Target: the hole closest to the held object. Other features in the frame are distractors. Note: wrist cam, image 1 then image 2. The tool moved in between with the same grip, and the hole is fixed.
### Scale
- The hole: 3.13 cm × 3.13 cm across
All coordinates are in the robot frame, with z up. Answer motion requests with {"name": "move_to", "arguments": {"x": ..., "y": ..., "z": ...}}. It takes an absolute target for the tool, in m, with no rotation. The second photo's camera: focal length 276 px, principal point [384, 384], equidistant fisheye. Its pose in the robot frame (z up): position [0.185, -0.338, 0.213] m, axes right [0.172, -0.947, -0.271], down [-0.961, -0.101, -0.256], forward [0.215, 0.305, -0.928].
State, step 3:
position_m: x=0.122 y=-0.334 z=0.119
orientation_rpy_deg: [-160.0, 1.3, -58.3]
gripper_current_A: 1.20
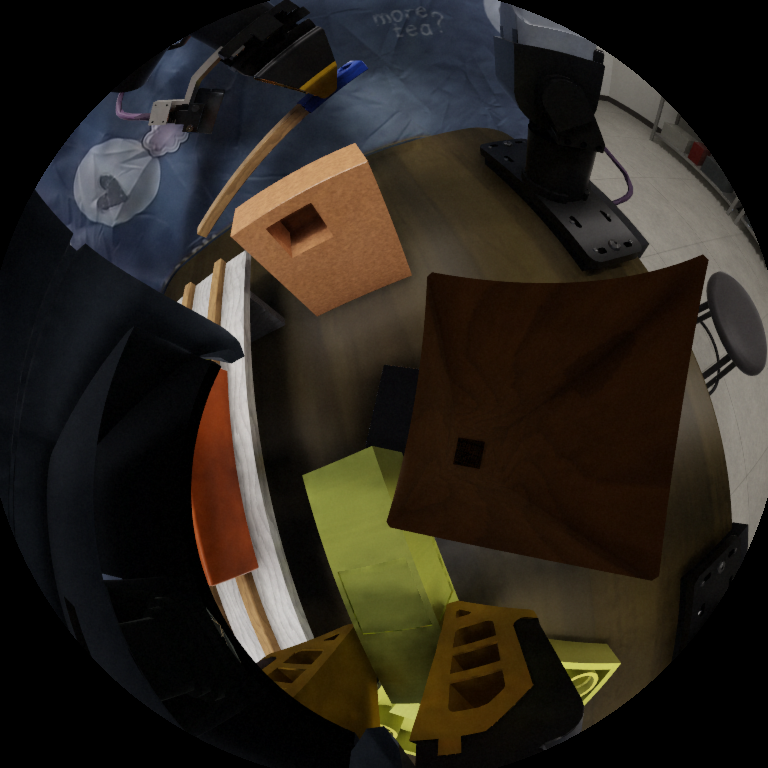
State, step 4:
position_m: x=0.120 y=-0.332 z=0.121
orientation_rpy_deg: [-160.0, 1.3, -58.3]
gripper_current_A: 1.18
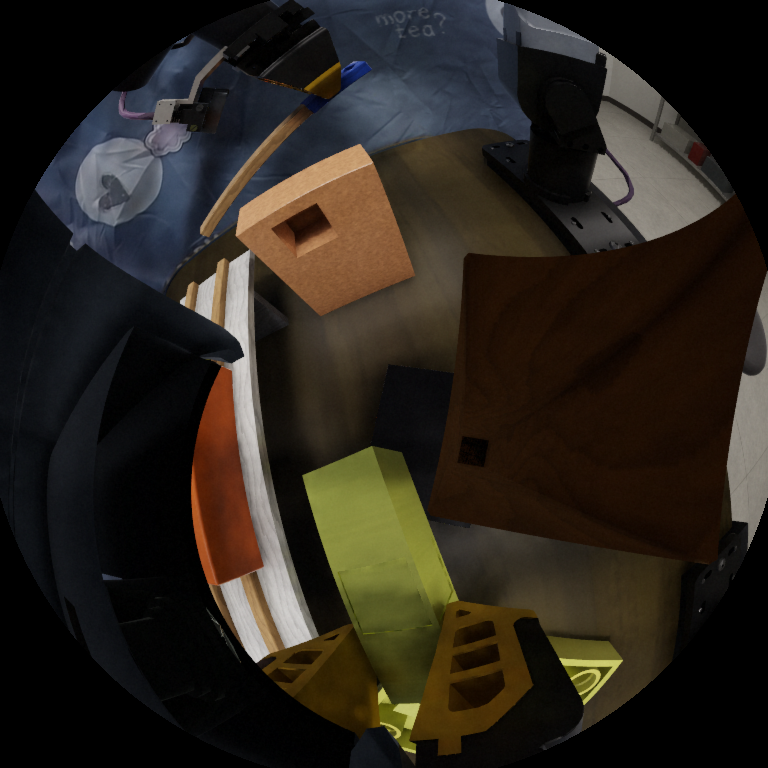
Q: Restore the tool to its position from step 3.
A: {"name": "move_to", "arguments": {"x": 0.122, "y": -0.334, "z": 0.119}}

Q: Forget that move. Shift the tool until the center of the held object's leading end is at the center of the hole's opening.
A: {"name": "move_to", "arguments": {"x": 0.243, "y": -0.271, "z": 0.121}}

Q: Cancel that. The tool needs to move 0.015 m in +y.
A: {"name": "move_to", "arguments": {"x": 0.120, "y": -0.317, "z": 0.121}}
